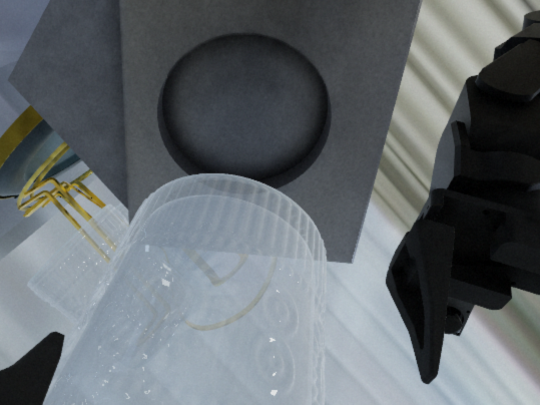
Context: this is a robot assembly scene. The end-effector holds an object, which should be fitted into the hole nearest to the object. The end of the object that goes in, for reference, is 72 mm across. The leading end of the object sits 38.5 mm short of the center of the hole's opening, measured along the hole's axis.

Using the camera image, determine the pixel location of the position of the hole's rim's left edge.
(157, 113)

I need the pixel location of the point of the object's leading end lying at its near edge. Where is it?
(233, 171)

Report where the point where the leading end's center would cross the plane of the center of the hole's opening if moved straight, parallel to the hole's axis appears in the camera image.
(235, 184)

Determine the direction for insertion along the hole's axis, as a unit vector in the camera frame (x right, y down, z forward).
[0.04, -0.48, 0.88]

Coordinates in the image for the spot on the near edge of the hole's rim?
(250, 32)

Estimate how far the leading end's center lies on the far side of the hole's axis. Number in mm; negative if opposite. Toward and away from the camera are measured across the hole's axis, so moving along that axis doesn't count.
31.4

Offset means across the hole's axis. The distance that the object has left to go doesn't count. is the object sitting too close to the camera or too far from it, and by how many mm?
too far from the camera, 31.4 mm

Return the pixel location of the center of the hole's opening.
(243, 120)

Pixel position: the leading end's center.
(231, 237)

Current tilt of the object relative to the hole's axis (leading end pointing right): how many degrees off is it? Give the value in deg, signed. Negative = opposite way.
8.2

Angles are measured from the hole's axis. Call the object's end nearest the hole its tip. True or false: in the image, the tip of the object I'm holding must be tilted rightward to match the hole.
False

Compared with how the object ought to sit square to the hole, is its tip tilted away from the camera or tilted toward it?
Toward it

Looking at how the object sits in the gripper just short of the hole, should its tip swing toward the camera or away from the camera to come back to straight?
Its tip should swing 12.4° away from the camera.

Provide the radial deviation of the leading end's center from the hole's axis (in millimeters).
31.5 mm
